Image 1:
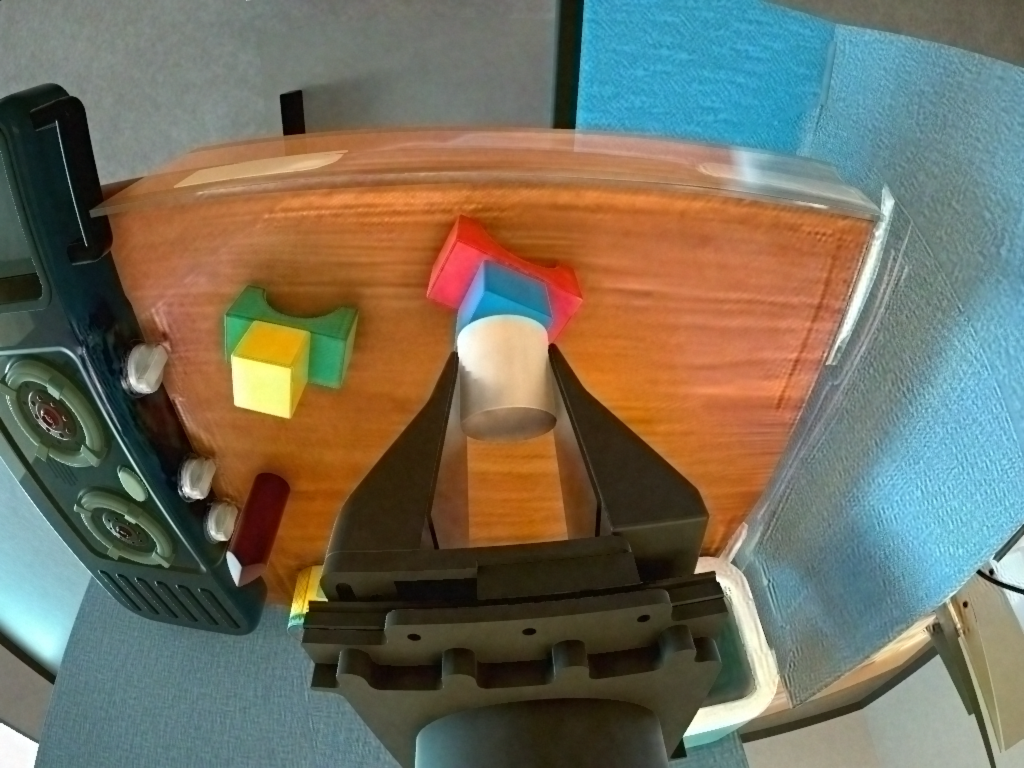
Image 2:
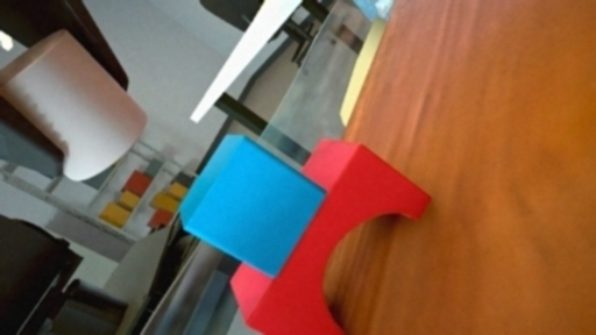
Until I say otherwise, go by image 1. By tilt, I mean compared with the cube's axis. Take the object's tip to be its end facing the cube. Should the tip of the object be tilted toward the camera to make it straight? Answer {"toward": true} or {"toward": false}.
{"toward": false}
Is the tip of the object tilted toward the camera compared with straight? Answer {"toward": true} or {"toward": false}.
{"toward": true}
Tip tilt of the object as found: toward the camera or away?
As found, the tip is tilted 26.3° toward the camera.
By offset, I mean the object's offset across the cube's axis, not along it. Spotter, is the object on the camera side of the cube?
Yes
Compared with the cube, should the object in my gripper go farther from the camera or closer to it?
It should go farther from the camera.
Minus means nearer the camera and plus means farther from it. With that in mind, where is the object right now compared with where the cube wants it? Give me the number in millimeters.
-16 mm
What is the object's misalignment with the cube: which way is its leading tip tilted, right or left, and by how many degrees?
Left, 1.6 degrees
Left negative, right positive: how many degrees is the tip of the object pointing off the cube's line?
-1.6°
